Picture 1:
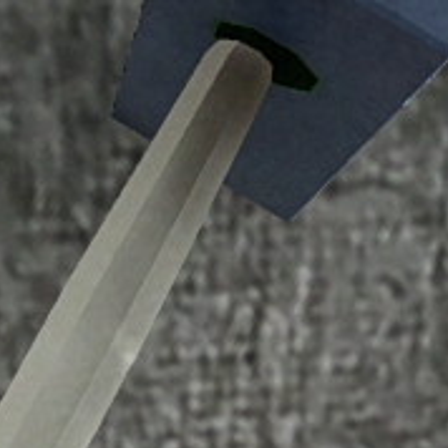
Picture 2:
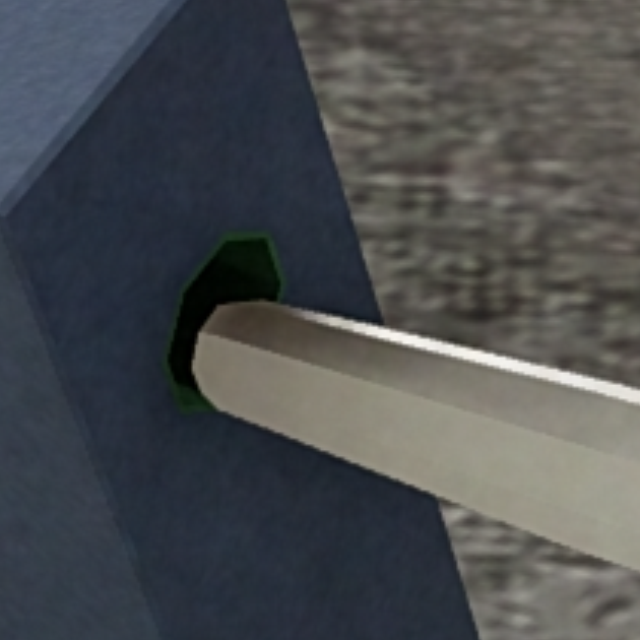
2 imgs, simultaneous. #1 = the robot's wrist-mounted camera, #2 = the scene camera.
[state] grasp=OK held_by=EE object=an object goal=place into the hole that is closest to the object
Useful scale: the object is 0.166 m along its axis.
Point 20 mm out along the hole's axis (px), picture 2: (487, 425)
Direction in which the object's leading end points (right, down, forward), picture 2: [-0.77, -0.28, 0.57]
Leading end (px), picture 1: (244, 56)
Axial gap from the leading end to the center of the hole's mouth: 0.0008 m
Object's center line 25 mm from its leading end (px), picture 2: (560, 454)
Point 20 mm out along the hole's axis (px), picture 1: (150, 244)
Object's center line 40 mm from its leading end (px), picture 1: (42, 429)
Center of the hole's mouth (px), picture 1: (265, 57)
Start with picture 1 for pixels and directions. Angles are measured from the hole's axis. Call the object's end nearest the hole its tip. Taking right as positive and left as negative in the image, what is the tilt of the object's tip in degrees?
-3.0°
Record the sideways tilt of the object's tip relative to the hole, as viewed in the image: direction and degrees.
Left, 3.0°
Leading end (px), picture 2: (219, 347)
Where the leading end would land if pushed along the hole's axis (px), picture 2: (209, 344)
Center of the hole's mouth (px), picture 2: (224, 322)
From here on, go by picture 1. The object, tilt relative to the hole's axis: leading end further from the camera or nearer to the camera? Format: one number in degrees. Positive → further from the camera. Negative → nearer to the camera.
2.3
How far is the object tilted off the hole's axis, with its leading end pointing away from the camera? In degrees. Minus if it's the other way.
2.3
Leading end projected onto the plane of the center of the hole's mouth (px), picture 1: (249, 48)
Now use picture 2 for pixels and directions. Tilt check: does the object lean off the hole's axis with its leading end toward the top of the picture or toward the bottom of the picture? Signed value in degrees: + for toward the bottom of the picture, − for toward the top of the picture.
3.8
